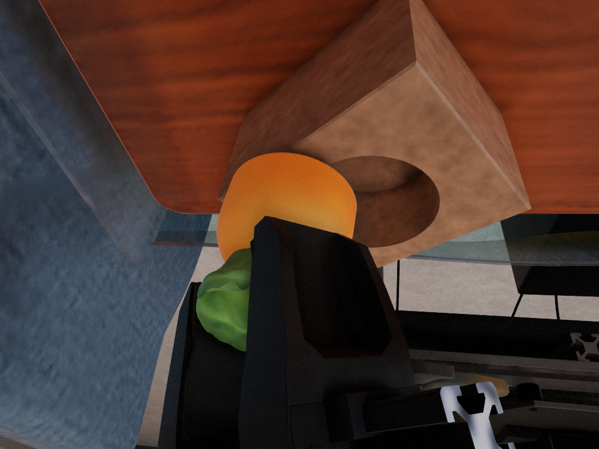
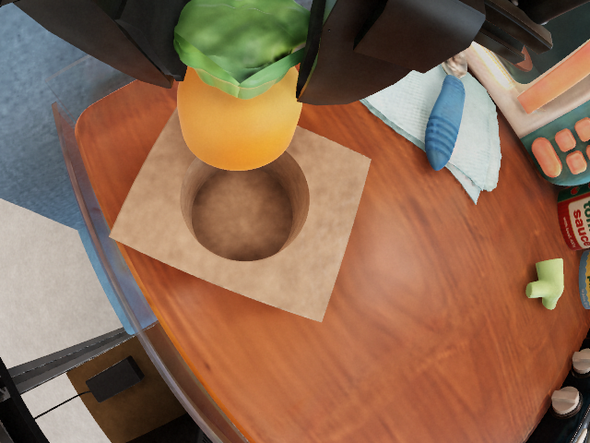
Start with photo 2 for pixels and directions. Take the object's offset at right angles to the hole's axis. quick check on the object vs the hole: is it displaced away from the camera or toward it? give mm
away from the camera, 23.0 mm
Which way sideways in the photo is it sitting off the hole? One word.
left
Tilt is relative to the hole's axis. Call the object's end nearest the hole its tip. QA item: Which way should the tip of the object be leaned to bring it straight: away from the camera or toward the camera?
The tip should be leaned 4.0° away from the camera.
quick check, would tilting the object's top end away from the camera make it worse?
yes
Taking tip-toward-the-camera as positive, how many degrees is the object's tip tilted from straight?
4.0 degrees
